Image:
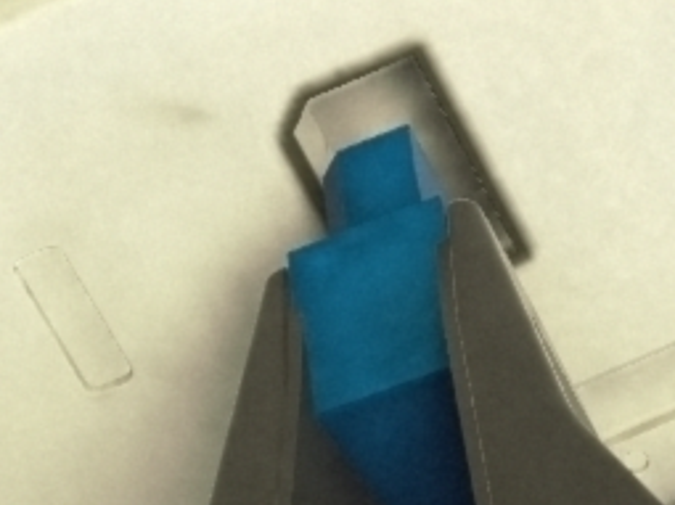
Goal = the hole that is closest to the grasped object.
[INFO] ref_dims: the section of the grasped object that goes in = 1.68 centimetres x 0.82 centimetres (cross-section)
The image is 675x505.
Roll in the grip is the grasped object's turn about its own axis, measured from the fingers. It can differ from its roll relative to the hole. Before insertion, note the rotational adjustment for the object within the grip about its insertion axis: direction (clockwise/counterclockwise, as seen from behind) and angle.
Counterclockwise, 2°
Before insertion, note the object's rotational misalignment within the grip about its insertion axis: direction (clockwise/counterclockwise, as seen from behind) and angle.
Clockwise, 2°
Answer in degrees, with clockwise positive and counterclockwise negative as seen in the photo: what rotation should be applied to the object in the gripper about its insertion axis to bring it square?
-2°
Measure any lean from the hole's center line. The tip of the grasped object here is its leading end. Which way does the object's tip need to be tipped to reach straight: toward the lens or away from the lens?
Away from the lens, by 16°.
